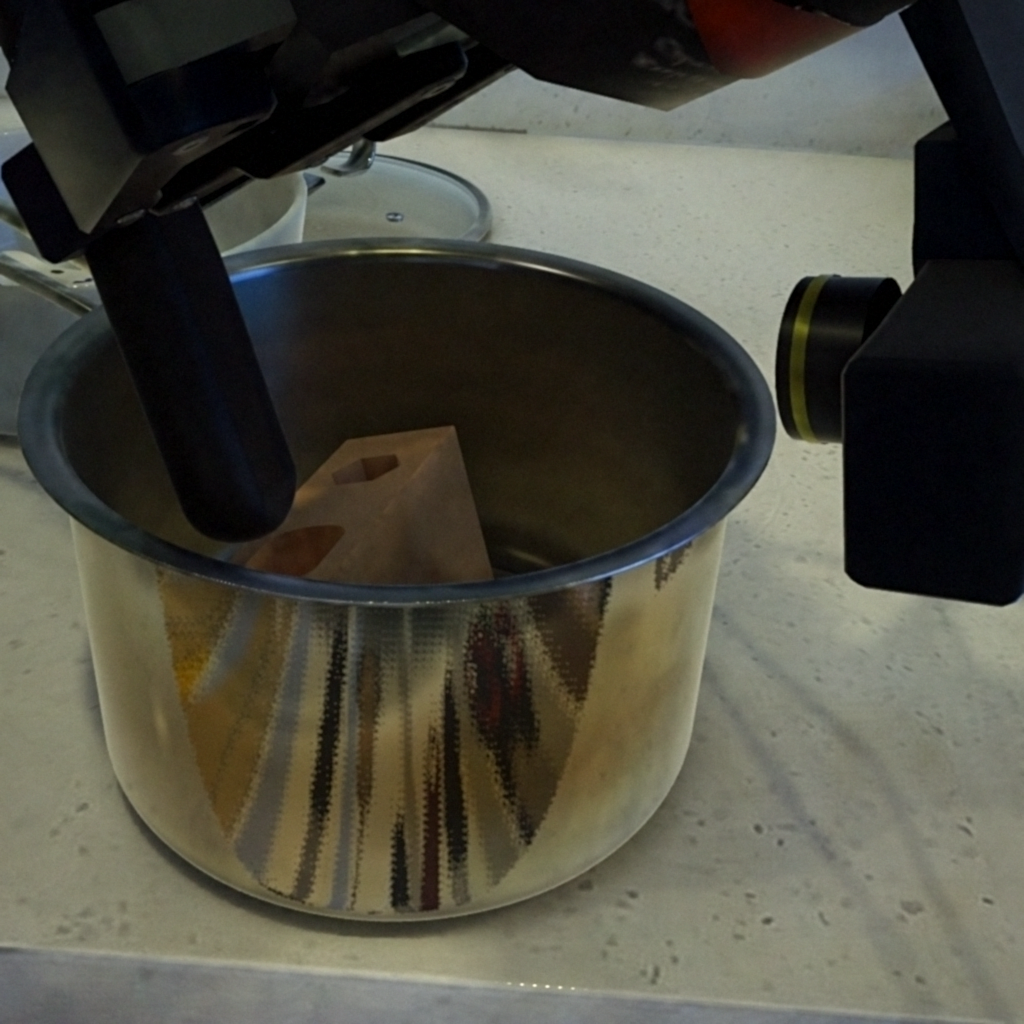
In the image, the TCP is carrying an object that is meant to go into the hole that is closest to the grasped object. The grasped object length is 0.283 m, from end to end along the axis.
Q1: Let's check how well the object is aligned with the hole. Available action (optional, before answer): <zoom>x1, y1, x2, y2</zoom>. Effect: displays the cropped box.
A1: <zoom>0, 180, 590, 770</zoom>
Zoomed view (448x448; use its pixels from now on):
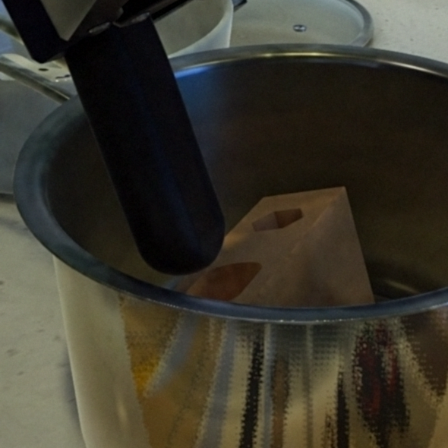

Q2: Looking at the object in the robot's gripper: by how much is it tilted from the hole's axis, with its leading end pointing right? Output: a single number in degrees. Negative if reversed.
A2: 3

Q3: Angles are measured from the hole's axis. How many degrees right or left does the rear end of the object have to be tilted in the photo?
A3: 3° right.

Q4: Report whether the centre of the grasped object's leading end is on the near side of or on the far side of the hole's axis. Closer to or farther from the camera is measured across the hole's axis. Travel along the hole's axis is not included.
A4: near side

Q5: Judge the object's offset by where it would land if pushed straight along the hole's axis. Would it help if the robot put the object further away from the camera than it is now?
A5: Yes

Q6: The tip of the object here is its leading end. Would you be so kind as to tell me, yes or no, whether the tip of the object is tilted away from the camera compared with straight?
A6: No

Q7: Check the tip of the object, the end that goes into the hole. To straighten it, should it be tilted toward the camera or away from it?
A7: Away from it

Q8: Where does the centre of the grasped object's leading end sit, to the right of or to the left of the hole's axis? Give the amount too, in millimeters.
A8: left, 5.6 mm
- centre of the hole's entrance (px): (220, 284)
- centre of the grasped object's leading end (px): (196, 270)
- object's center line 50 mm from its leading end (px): (134, 112)
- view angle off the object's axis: 73 deg
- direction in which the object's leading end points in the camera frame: [0.29, 0.90, 0.34]
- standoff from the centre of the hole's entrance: 8.1 mm
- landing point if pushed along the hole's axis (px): (204, 294)
